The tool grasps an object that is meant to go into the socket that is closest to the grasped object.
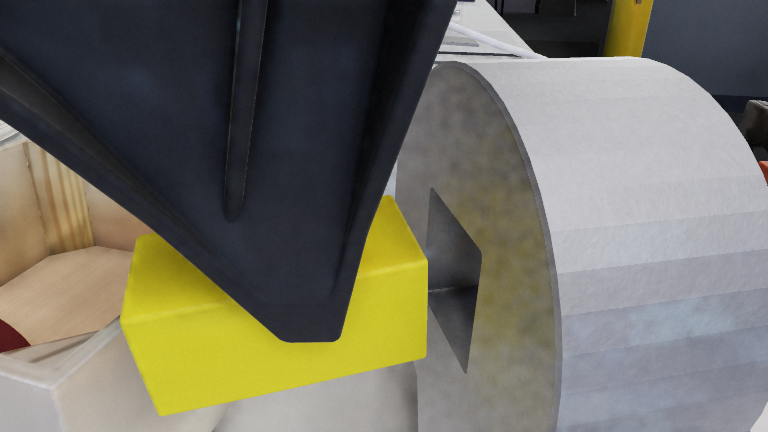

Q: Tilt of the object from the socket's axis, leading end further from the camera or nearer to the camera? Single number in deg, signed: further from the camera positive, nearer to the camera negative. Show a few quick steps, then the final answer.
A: Leading end at [409, 273]
50 mm back along its center line: [193, 315]
If it were straight, that would be at [190, 298]
The difference has a component of 1.0 px further from the camera
At about 0.54 px/mm, that's 1.0 / 0.54 = 1.9 mm
Its rear end leans asin(1.9 / 50) = 2° that way, so its leading end points nearer to the camera
Answer: -2
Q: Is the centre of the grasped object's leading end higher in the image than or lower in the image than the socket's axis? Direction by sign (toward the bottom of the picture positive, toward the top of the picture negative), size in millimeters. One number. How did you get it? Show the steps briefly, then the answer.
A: Leading end at [409, 273], socket at [447, 276]
Gap along the axis ≈ 8.4 mm
Pushed straight in, it lands at [443, 270]
Its miss has a component of 6.6 px toward the top of the picture
Scale that way ≈ 4.2 px/mm
Offset = 6.6 / 4.2 = 1.6 mm
Answer: -1.6
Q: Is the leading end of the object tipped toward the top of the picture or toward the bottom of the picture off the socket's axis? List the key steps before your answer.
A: Leading end at [409, 273]
50 mm back along its center line: [193, 315]
If it were straight, that would be at [190, 298]
The difference has a component of 17.6 px toward the bottom of the picture
At about 4.59 px/mm, that's 17.6 / 4.59 = 3.8 mm
Its rear end leans asin(3.8 / 50) = 4° that way, so its leading end points toward the top of the picture
Answer: up
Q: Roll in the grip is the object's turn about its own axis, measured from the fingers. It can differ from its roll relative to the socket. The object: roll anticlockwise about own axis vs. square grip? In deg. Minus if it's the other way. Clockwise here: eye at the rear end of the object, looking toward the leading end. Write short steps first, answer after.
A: Across its leading end, its midline runs from [409, 223] to [410, 318]
Square in the fingers, that would run from [407, 220] to [411, 322]
So it's rolled about 5° clockwise
Answer: -5
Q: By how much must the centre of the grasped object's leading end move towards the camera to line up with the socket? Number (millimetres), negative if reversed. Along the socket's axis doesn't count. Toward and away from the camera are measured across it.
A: 2.7
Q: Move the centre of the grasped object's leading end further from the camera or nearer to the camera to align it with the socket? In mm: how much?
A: 2.7 mm nearer
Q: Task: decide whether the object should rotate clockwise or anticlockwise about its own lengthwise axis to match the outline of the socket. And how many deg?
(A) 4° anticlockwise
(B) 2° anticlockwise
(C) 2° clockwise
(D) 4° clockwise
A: A
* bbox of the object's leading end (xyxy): [392, 192, 429, 360]
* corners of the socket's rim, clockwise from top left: [430, 184], [482, 253], [466, 377], [422, 292]
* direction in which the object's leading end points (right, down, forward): [0.97, -0.16, 0.20]
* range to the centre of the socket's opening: 13.5 cm
